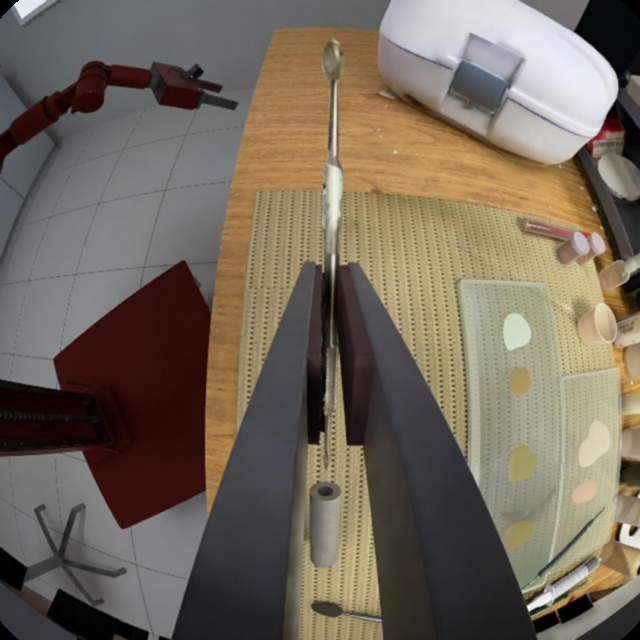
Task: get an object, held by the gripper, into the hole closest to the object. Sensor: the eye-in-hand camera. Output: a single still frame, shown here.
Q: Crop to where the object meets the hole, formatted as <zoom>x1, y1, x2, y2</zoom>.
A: <zoom>230, 390, 370, 530</zoom>
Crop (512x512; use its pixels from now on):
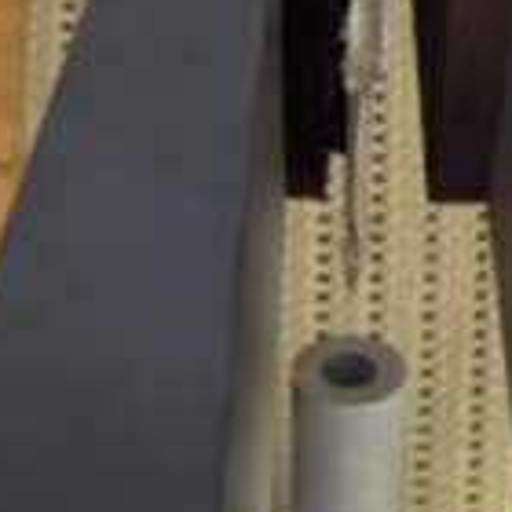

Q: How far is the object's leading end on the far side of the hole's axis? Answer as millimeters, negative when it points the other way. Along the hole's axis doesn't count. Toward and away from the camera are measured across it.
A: -8

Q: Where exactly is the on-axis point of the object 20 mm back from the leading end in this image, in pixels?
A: (354, 186)

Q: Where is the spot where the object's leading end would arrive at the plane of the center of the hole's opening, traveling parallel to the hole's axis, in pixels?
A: (347, 407)

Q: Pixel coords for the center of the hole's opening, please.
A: (349, 369)

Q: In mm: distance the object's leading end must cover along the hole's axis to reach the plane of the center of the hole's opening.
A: 20 mm

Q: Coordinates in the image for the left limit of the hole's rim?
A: (320, 368)

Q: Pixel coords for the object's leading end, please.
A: (350, 295)

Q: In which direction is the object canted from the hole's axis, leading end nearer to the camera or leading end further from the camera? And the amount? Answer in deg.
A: Further, 12.2 deg

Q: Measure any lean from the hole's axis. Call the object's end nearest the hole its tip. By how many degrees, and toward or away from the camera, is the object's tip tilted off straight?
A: 12.2 degrees, away from the camera.

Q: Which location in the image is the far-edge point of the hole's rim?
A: (349, 351)

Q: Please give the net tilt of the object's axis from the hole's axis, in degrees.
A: 12.2 deg
